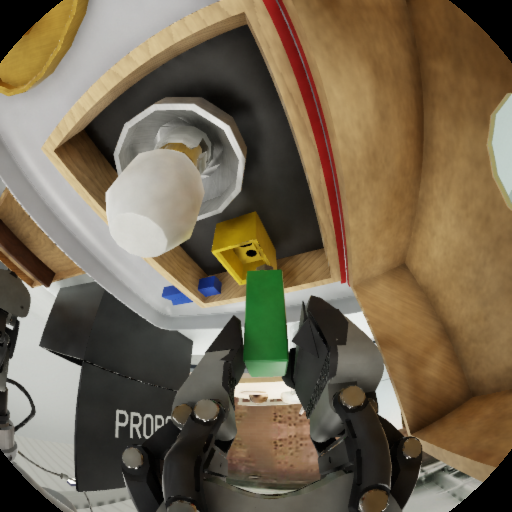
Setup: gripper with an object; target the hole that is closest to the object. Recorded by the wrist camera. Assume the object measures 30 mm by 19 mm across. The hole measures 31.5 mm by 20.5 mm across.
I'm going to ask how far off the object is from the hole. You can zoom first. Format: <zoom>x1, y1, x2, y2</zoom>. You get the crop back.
<zoom>160, 250, 390, 480</zoom>
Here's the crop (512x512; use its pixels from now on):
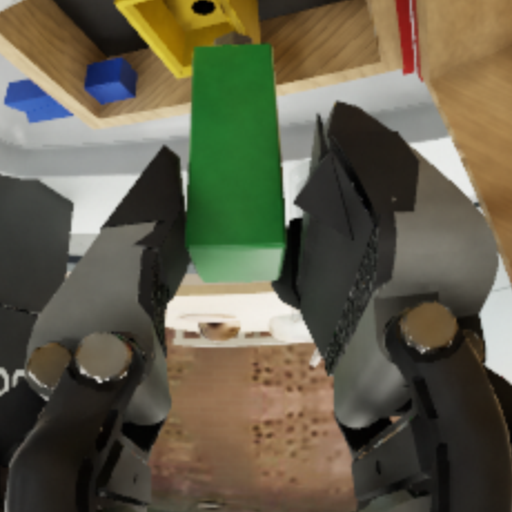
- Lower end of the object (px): (234, 57)
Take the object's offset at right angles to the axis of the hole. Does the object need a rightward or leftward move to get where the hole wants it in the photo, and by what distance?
Leftward, 11.0 mm
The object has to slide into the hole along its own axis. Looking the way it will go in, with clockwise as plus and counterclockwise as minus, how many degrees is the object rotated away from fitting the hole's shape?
+17°
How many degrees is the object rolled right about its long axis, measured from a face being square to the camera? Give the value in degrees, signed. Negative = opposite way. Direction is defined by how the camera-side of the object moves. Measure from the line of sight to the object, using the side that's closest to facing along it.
-2
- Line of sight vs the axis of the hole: 53 deg
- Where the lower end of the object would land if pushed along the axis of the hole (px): (233, 42)
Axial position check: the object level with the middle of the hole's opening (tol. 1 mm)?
No
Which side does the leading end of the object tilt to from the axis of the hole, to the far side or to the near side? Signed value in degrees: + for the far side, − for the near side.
+4
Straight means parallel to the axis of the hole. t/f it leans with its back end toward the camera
true
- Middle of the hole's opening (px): (192, 34)
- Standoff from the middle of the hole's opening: 5.0 mm
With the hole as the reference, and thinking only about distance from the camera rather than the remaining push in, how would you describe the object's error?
Further from the camera than the target
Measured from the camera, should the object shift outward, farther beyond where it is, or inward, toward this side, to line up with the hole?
Inward
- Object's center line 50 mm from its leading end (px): (237, 240)
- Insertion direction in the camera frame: [0.00, -0.77, 0.64]
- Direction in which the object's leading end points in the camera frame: [0.01, -0.72, 0.69]
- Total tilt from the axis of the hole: 4 deg
